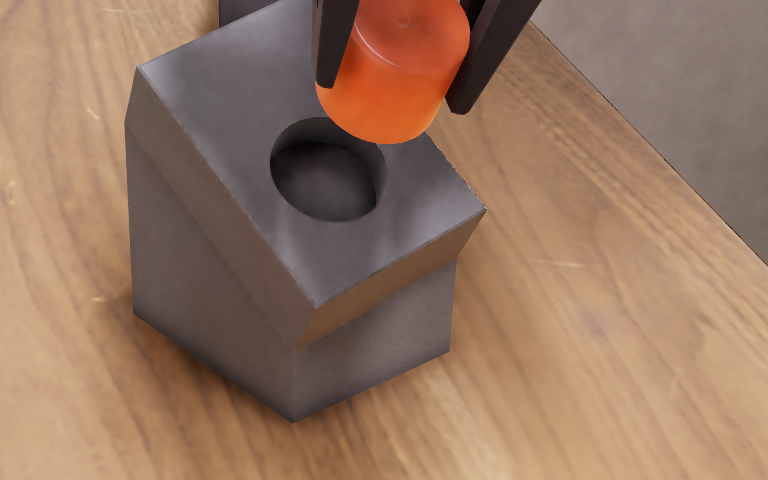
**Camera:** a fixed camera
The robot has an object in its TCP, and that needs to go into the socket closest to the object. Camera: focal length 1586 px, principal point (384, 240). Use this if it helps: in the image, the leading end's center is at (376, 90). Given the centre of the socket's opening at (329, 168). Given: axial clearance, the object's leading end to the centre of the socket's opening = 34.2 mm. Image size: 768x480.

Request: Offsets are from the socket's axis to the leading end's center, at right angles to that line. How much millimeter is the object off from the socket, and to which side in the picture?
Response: 2.5 mm to the right

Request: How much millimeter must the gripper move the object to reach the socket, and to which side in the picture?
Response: 2.5 mm to the left

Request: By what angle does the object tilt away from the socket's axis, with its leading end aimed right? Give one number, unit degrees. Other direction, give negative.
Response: 0

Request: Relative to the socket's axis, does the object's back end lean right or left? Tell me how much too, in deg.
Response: 0°

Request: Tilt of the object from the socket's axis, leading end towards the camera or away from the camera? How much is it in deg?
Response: Towards, 2°

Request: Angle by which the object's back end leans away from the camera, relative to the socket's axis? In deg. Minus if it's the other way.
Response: 2

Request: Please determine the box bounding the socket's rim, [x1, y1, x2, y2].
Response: [270, 116, 387, 222]

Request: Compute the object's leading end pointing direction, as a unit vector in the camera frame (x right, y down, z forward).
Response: [-0.27, 0.48, 0.83]

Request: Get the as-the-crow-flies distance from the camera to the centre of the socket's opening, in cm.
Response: 37.0 cm

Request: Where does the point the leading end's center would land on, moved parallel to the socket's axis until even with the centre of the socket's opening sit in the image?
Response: (340, 170)
